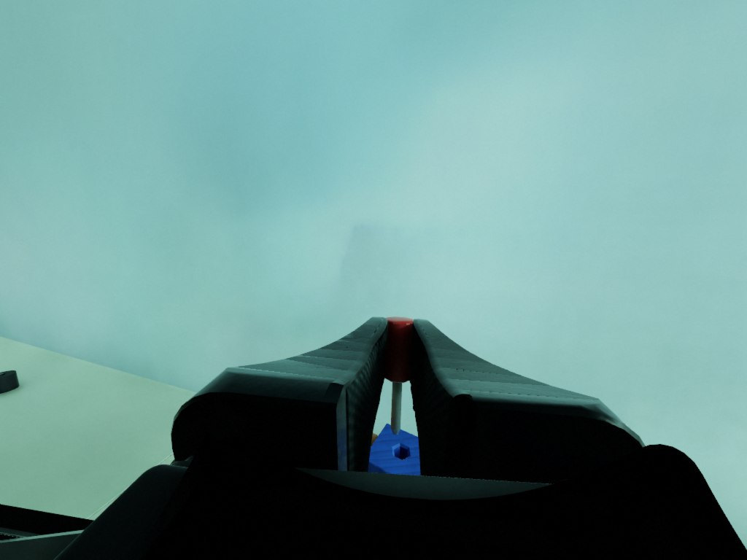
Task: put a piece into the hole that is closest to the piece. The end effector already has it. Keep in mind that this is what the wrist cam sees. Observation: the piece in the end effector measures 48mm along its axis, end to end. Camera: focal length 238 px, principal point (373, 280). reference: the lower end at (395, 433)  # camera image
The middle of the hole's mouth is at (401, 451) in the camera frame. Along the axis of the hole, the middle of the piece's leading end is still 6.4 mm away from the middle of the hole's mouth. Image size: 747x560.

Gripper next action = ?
Swing the piece's tail end 9° toward the viewer, pivoting on its lower end. Shift the piece 3 mm to the right and 2 mm toward the viewer. Then guide it straight in.
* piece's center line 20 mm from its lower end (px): (397, 386)
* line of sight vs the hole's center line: 45°
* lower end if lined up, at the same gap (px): (401, 437)
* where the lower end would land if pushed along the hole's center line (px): (394, 447)
